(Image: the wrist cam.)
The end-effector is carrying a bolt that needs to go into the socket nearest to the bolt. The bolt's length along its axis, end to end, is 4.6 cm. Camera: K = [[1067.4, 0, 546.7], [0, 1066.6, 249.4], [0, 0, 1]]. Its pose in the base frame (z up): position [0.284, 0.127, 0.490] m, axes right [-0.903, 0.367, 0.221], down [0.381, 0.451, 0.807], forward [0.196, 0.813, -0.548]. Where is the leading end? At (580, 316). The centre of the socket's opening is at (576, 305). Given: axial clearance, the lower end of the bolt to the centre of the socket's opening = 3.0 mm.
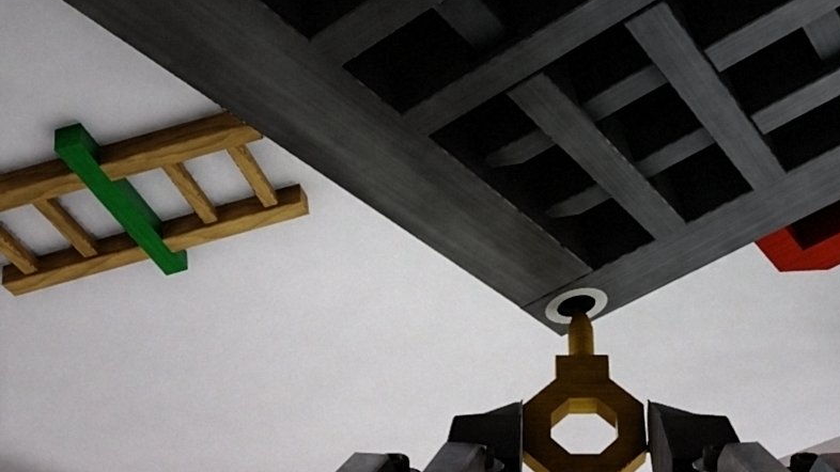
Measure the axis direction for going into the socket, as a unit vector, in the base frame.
[0.00, 0.00, -1.00]
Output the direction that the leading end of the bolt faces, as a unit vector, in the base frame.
[-0.14, 0.23, -0.96]
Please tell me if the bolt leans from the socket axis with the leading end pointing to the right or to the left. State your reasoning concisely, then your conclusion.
Leading end at (580, 316)
30 mm back along its center line: (583, 423)
If it were straight, that would be at (612, 431)
The difference has a component of 25.7 px to the left
At about 4.61 px/mm, that's 25.7 / 4.61 = 5.6 mm
Its tail end leans asin(5.6 / 30) = 11° that way, so its leading end points to the right
Answer: right
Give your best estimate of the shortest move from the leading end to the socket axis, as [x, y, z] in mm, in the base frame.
[0.2, 0.0, 0.0]
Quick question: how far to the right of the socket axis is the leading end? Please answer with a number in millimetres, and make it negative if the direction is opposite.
+0.2
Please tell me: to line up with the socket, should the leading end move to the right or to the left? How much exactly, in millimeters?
0.2 mm left
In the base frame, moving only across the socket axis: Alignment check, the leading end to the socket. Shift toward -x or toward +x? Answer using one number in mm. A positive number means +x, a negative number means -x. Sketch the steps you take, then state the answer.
Move to the right ≈ -0.2 mm, along [-0.98, 0.22, 0.00]
Move further from the camera ≈ 0.1 mm, along [0.22, 0.98, 0.00]
x: -0.2 × -0.98 + 0.1 × 0.22 = 0.2 mm
Answer: +0.2
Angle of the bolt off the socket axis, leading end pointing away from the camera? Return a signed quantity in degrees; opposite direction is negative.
+12
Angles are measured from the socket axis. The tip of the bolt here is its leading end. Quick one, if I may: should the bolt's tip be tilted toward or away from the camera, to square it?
Toward
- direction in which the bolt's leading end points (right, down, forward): [0.00, -0.72, 0.69]
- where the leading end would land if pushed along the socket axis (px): (577, 305)
